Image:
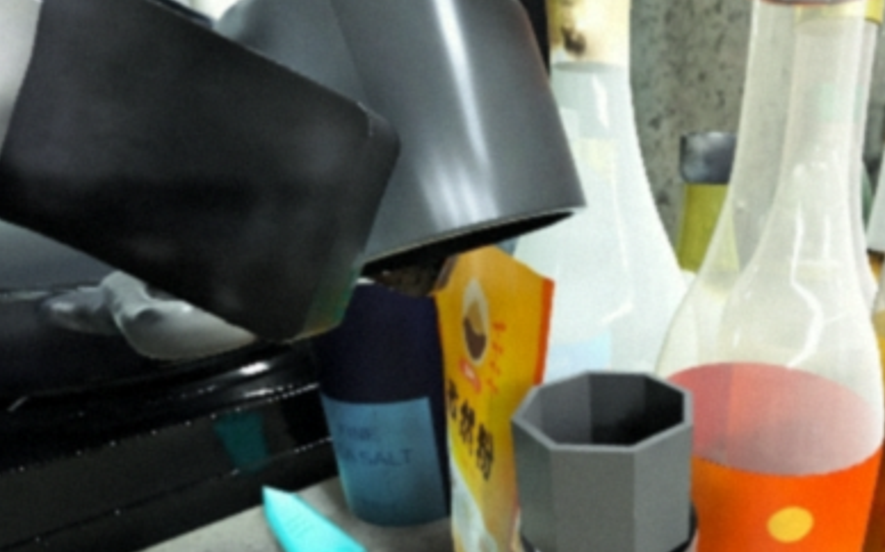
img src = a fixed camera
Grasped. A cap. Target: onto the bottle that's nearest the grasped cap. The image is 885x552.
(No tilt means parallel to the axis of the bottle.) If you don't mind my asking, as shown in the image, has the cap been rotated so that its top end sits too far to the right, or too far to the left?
Its top end sits 14.7° too far to the left.
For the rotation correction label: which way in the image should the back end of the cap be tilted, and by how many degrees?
Right, 14.7°
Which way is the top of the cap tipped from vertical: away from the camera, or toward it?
away
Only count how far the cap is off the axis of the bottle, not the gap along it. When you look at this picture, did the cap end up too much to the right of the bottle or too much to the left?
left
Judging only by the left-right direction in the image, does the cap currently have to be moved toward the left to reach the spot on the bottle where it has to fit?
No
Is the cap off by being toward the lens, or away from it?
Toward the lens, 1.4 mm.
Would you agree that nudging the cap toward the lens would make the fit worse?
Yes
